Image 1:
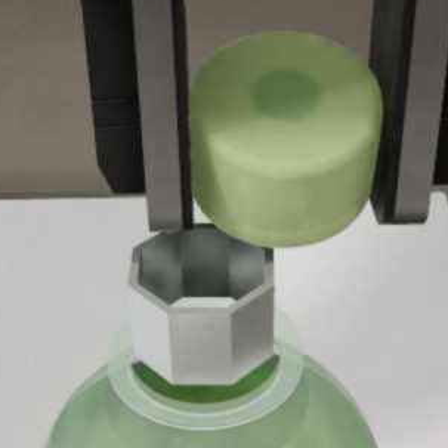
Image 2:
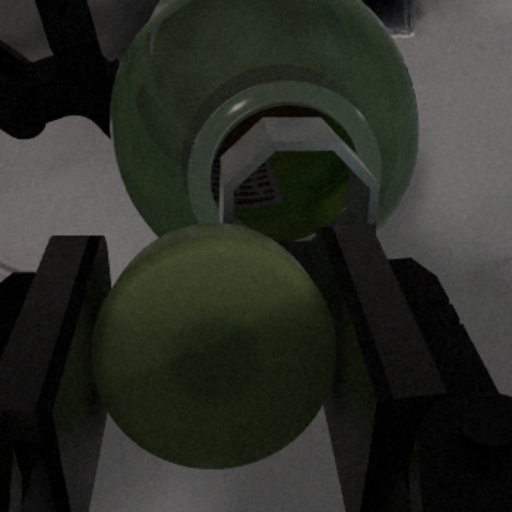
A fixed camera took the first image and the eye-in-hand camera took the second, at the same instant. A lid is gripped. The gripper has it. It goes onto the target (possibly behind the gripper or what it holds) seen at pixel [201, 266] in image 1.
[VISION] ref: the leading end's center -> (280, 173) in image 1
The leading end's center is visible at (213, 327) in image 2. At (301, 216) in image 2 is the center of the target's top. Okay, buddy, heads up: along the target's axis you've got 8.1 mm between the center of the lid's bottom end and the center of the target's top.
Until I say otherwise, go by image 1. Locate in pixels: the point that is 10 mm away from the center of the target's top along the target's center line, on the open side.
(200, 213)

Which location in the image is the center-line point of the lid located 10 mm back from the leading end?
(283, 131)

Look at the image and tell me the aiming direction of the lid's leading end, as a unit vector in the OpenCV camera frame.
[0.01, 0.57, 0.83]

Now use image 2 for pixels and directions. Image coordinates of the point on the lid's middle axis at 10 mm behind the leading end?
(213, 344)

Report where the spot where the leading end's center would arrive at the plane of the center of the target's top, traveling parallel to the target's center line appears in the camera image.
(212, 301)

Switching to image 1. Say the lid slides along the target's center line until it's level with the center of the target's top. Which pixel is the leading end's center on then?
(279, 214)

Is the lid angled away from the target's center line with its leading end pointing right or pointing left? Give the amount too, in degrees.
1° left

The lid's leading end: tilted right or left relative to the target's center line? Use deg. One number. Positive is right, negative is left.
-1

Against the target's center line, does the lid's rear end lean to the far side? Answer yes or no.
no

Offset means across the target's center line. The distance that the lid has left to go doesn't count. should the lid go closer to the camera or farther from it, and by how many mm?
closer to the camera, 13 mm

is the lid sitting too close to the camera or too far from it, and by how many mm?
too far from the camera, 13 mm

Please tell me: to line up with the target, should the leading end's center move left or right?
left

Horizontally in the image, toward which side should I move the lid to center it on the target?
The left.

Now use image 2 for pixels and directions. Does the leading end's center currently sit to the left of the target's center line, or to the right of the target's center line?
left
